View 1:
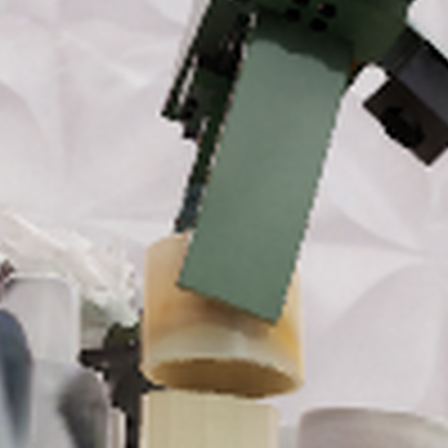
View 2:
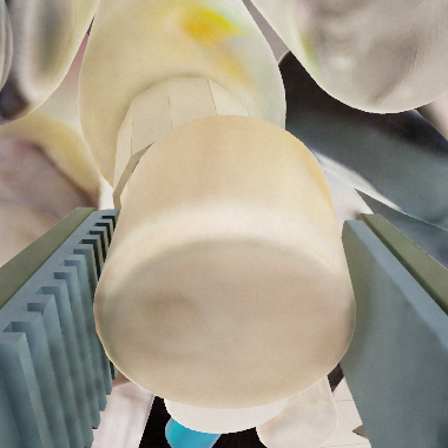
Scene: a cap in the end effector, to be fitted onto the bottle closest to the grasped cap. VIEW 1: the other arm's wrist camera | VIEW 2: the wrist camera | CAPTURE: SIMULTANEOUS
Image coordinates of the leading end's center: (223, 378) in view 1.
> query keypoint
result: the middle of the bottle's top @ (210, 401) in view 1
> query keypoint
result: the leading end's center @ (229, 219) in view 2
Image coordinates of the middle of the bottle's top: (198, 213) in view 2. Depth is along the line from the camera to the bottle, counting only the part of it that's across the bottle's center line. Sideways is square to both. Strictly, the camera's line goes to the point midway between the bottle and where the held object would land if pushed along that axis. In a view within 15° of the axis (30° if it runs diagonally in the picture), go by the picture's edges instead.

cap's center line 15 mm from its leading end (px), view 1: (222, 321)
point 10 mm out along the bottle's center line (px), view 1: (211, 362)
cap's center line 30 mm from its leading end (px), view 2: (229, 328)
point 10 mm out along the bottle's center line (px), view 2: (202, 241)
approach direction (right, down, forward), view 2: [-0.14, -0.73, 0.67]
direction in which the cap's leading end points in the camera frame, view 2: [-0.01, -0.72, 0.69]
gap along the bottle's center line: 5.4 mm
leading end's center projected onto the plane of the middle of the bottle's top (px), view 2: (226, 205)
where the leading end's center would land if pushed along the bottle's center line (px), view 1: (222, 400)

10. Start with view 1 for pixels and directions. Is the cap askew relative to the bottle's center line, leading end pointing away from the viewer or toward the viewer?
toward

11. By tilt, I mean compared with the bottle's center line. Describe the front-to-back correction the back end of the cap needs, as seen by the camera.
Leaning toward the camera

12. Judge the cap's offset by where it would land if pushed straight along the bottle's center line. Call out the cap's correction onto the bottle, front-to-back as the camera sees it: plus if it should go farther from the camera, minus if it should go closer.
+5.3 mm
